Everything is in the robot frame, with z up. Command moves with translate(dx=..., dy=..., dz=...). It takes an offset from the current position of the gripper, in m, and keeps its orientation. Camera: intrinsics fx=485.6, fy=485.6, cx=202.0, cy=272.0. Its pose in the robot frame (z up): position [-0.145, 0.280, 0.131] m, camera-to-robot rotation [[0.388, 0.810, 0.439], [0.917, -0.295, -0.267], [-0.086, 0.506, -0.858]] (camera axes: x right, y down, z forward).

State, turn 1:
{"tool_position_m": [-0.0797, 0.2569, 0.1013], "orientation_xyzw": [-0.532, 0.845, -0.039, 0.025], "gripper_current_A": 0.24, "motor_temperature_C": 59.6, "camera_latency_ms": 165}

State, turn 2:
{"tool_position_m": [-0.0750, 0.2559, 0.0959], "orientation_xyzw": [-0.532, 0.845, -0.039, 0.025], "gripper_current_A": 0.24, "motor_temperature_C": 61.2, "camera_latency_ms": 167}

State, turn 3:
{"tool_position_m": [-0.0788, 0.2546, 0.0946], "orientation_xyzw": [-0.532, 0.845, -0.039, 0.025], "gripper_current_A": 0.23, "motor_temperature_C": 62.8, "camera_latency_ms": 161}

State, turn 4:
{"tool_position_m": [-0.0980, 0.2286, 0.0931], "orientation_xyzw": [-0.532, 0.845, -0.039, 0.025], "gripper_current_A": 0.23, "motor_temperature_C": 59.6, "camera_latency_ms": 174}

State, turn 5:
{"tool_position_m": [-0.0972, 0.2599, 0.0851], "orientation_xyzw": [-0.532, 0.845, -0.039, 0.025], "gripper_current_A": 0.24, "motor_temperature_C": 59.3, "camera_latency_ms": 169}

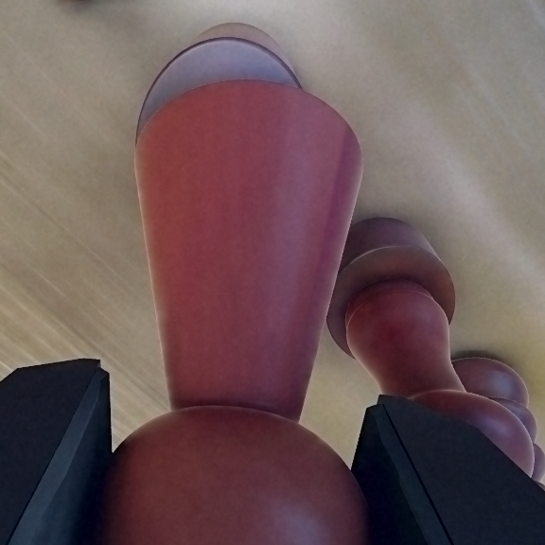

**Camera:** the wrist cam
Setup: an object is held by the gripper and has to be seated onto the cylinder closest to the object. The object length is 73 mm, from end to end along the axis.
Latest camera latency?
169 ms
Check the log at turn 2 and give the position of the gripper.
[-0.0750, 0.2559, 0.0959]
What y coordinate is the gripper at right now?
0.2599
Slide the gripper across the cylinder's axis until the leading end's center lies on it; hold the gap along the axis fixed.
translate(dx=-0.0015, dy=-0.0040, dz=0.0000)
